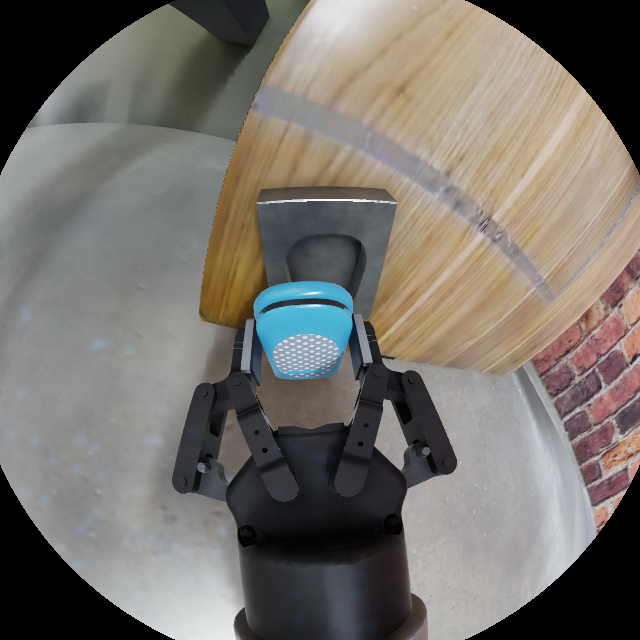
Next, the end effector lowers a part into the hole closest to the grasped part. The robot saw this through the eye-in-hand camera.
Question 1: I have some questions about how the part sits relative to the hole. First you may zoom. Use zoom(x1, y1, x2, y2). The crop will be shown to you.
zoom(200, 180, 430, 410)
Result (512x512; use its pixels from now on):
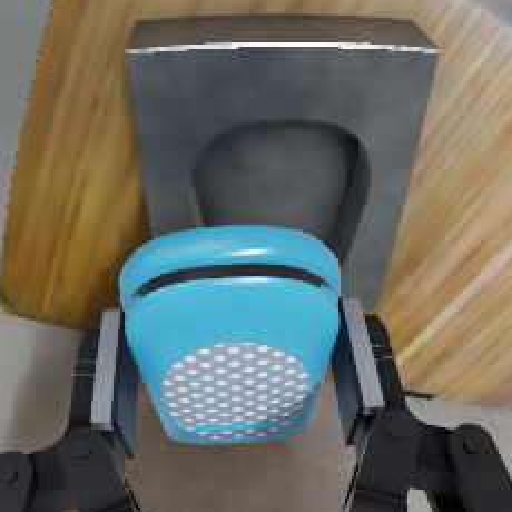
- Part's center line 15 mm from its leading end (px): [233, 352]
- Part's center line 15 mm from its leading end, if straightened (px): [233, 347]
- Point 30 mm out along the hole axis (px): [290, 279]
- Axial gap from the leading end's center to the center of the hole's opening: 39.0 mm
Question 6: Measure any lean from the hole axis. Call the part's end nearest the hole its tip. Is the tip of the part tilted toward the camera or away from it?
toward
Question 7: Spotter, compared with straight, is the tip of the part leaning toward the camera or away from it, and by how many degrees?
Toward the camera, 9.7°
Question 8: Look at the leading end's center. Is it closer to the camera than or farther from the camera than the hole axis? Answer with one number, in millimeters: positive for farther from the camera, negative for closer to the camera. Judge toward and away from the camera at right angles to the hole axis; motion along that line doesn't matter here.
-2.1
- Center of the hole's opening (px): [279, 216]
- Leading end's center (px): [230, 305]
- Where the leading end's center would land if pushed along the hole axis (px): [224, 218]
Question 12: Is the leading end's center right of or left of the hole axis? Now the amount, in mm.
18.6 mm left
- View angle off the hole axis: 40.2°
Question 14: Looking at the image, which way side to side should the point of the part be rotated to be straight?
Left
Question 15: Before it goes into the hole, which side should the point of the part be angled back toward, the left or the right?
It should be angled back toward the left.
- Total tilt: 9.9°
